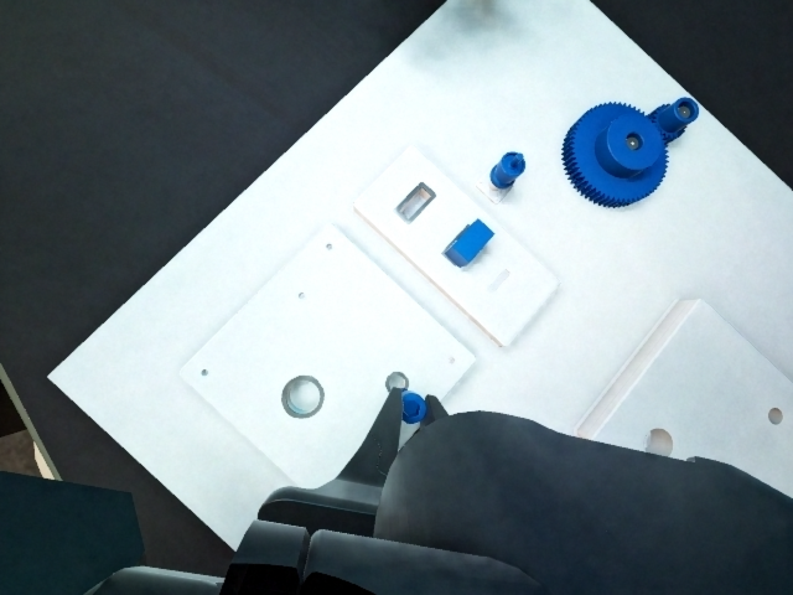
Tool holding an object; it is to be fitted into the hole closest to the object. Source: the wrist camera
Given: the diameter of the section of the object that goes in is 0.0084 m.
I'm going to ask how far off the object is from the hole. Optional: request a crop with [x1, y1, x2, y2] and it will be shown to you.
[330, 320, 460, 450]
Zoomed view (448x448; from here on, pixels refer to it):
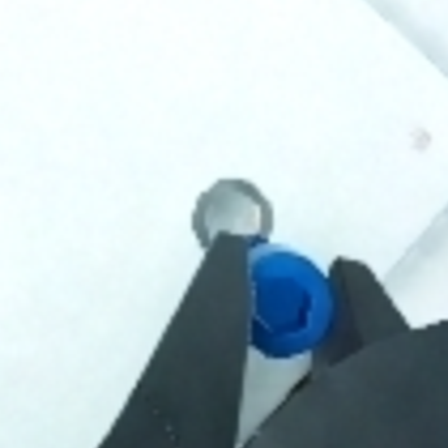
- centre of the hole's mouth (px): (232, 220)
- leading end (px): (251, 263)
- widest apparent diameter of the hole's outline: 58 px
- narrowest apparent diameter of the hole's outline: 56 px
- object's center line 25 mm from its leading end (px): (280, 296)
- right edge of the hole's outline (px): (261, 220)
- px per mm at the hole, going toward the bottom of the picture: 6.6
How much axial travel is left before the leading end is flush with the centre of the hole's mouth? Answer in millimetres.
Can't tell exactly from nearly end-on: roughly 0 to 12 mm. A side view would help.
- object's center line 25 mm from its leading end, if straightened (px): (271, 308)
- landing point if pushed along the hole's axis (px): (248, 256)
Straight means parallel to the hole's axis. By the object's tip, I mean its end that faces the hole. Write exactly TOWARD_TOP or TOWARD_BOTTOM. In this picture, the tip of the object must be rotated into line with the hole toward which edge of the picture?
TOWARD_TOP
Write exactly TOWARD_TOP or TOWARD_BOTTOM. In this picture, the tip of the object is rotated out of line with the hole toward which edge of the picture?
TOWARD_BOTTOM
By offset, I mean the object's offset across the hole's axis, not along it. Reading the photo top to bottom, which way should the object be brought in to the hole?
Toward the top
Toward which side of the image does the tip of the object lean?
Left
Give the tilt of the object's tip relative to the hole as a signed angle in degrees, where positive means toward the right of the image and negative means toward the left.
-2.8°
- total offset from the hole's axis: 6.0 mm
